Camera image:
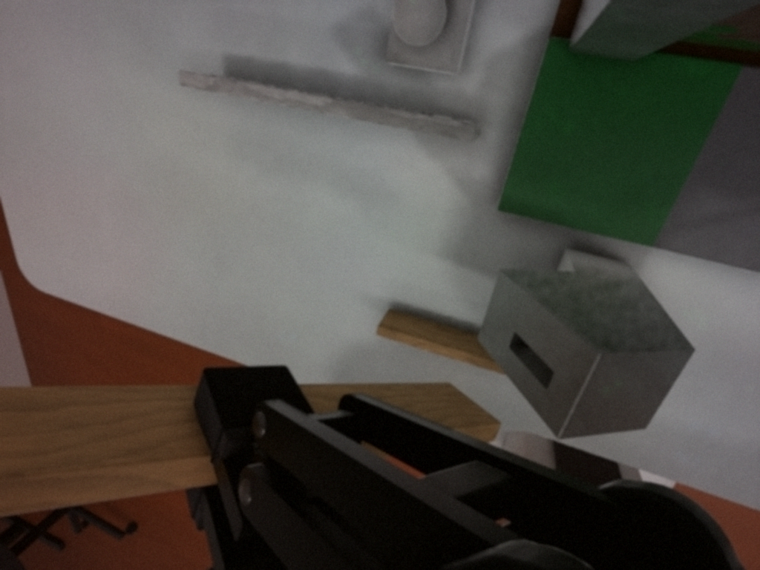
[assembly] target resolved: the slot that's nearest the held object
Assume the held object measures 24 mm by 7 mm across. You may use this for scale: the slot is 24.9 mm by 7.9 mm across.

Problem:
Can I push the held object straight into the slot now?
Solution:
Not yet. Tilt the held object's rear end 20° away from the viewer, pivoting on its leading end. Turn it 10° clockwise, as seen from its rear end. Move the held object 16 mm toward the top of the picture and 5 mm away from the viewer. Then slide it straight in.
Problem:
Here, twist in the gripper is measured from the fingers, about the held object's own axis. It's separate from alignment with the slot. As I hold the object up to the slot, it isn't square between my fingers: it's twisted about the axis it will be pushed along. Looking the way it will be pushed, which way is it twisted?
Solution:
Counterclockwise
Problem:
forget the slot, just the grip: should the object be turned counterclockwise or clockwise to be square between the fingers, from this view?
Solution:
clockwise
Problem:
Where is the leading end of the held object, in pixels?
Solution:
(470, 410)
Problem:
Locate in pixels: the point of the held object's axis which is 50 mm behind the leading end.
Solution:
(338, 419)
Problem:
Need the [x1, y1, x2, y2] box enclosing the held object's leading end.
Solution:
[443, 381, 503, 442]
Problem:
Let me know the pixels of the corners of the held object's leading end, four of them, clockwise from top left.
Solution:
(449, 381), (503, 422), (494, 442), (443, 399)
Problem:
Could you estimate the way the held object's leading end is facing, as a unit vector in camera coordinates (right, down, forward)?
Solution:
[0.79, 0.14, 0.59]
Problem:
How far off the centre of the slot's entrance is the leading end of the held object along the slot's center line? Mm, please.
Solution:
30 mm
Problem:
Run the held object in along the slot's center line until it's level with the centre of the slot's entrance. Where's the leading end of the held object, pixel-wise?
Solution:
(546, 403)
